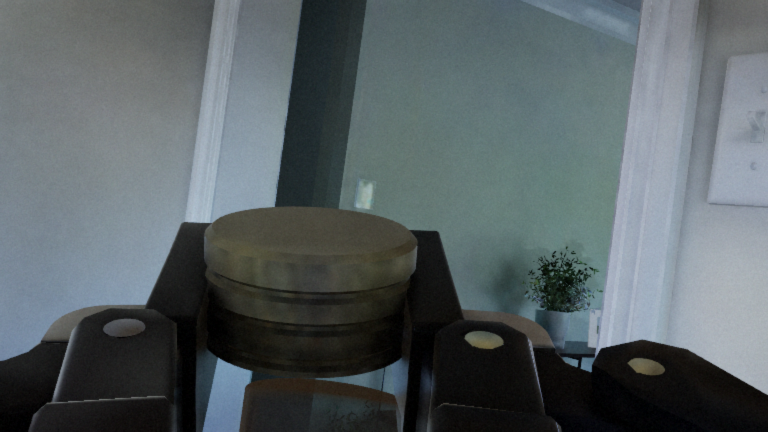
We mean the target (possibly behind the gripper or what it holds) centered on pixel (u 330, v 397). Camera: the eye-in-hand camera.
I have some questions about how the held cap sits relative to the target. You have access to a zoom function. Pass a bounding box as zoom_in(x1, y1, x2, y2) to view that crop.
zoom_in(90, 72, 450, 432)
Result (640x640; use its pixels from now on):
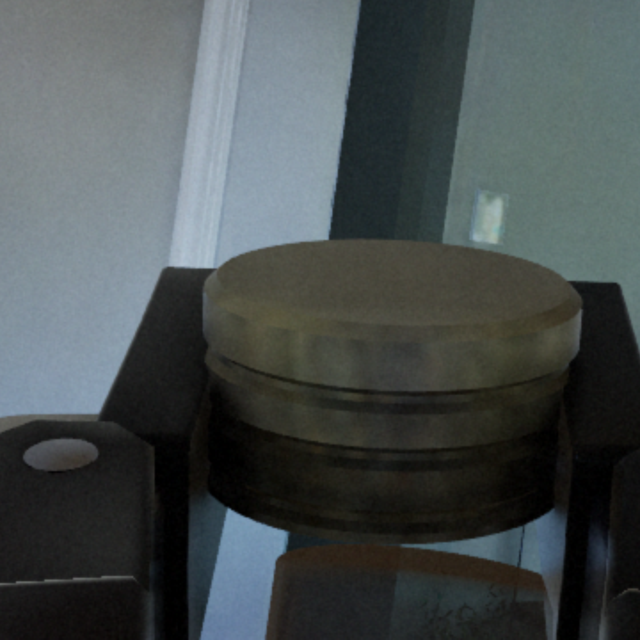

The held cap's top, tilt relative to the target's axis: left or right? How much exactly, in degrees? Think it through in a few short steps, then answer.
Bottom at [386, 471]
10 mm back along its center line: [392, 358]
If it were straight, that would be at [402, 354]
The difference has a component of 9.1 px left
At about 11.93 px/mm, that's 9.1 / 11.93 = 0.8 mm
Its top leans asin(0.8 / 10) = 5° that way, so its bottom points right
So: 5° left

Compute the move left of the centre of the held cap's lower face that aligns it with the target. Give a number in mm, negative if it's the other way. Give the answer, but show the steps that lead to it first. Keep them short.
Bottom at [386, 471], target at [426, 578]
Gap along the axis ≈ 7.8 mm
Pushed straight on, it lands at [374, 563]
Its miss has a component of 54.3 px left
Scale that way ≈ 11.98 px/mm
Offset = 54.3 / 11.98 = 4.5 mm
So: -4.5

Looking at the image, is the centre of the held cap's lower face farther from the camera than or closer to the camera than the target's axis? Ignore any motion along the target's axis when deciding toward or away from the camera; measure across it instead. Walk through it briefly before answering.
Bottom at [386, 471], target at [426, 578]
Gap along the axis ≈ 7.8 mm
Pushed straight on, it lands at [374, 563]
Its miss has a component of 8.5 px farther from the camera
Scale that way ≈ 2.48 px/mm
Offset = 8.5 / 2.48 = 3.4 mm
So: Farther

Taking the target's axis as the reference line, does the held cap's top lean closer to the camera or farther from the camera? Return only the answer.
Closer

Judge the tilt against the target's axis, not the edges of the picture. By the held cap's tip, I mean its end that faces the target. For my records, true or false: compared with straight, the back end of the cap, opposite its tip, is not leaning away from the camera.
True

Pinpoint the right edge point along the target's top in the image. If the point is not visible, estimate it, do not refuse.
[577, 596]

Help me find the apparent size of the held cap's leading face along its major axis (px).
367

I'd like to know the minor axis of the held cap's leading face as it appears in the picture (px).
135

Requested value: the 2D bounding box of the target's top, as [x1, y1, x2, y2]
[276, 543, 575, 618]

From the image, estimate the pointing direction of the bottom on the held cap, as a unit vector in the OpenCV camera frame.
[-0.07, 0.97, 0.22]

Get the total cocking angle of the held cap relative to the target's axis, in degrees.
14
